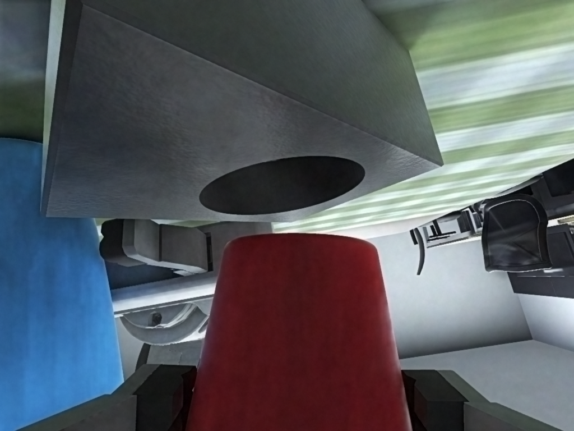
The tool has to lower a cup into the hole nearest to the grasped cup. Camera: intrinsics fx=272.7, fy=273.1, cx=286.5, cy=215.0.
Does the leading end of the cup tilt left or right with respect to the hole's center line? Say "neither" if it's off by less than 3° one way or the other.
right
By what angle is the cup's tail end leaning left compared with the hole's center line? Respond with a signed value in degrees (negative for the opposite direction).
10
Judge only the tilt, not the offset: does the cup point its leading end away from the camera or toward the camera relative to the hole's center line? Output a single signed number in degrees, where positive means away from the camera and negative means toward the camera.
3
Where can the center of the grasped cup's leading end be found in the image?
[299, 245]
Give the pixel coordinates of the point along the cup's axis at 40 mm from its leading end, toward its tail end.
[298, 385]
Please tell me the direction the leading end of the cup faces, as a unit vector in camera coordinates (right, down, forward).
[0.02, -0.97, 0.26]
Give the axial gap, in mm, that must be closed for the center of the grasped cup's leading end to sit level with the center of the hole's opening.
18 mm
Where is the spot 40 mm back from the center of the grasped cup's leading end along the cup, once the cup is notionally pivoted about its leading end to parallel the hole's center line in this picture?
[323, 382]
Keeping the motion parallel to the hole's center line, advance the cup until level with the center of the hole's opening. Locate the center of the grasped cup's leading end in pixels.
[290, 191]
